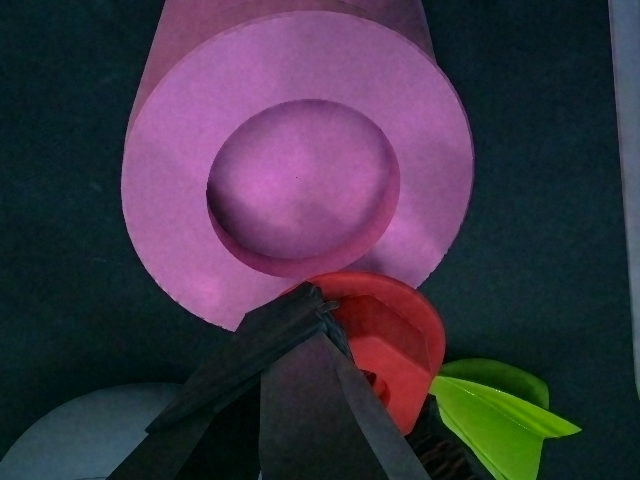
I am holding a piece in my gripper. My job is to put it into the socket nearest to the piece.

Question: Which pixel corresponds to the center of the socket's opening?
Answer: (305, 194)

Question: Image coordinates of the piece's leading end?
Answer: (348, 346)

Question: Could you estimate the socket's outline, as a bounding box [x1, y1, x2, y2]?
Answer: [206, 99, 400, 278]

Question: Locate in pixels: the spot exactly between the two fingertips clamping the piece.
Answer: (353, 350)

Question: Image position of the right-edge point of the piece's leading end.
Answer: (442, 322)

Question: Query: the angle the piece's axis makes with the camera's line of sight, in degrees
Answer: 41°

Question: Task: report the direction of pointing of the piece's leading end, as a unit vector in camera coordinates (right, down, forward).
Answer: [-0.02, -0.55, 0.84]

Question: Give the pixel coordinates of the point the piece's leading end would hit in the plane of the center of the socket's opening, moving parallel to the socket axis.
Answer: (331, 301)

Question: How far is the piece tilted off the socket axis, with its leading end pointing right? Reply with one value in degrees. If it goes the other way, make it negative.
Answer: 11

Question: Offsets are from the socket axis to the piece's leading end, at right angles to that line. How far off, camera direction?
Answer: 24.2 mm too far from the camera.

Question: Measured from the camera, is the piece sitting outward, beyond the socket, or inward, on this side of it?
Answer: Outward

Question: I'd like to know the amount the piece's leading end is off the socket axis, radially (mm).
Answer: 24.3 mm
